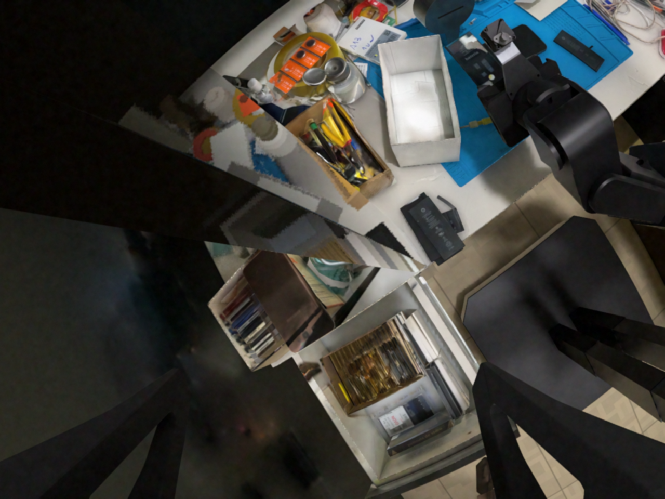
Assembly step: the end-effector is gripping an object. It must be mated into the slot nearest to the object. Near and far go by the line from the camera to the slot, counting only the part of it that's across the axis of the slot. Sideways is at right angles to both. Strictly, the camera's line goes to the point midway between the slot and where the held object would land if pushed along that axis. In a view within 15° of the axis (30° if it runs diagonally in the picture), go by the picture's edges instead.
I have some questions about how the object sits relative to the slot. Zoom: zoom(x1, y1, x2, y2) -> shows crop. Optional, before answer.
zoom(370, 0, 510, 140)
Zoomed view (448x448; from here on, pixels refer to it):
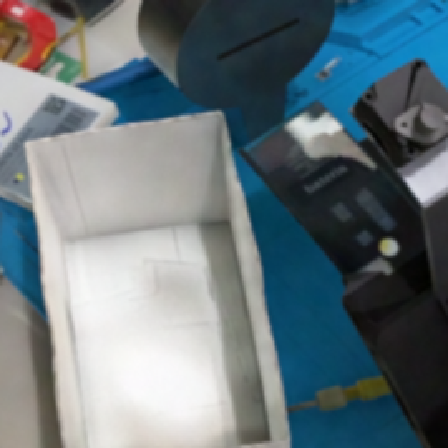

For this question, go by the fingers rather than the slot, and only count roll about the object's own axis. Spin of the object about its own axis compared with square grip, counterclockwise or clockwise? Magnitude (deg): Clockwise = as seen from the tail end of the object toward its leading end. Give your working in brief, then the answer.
Across its leading end, its midline runs from (238, 149) to (316, 101)
Square in the fingers, that would run from (238, 150) to (316, 100)
So it's rolled about 1° clockwise
So: 1° clockwise

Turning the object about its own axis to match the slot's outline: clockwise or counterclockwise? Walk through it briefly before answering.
Across its leading end, its midline runs from (238, 149) to (316, 101)
Matched to the slot, that would run from (237, 145) to (317, 105)
So it's rolled about 8° counterclockwise
So: clockwise

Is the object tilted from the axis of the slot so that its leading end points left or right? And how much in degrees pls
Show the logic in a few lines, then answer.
Leading end at (277, 125)
50 mm back along its center line: (343, 198)
If it were straight, that would be at (342, 198)
The difference has a component of 0.8 px right
At about 2.13 px/mm, that's 0.8 / 2.13 = 0.4 mm
Its tail end leans asin(0.4 / 50) = 0° that way
So: 0°
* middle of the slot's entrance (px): (258, 38)
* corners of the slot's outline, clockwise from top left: (217, 55), (298, 17), (299, 22), (217, 61)
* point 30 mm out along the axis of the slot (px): (296, 76)
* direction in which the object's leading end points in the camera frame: [-0.43, -0.87, 0.22]

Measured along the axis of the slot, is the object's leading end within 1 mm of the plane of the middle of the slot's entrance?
no
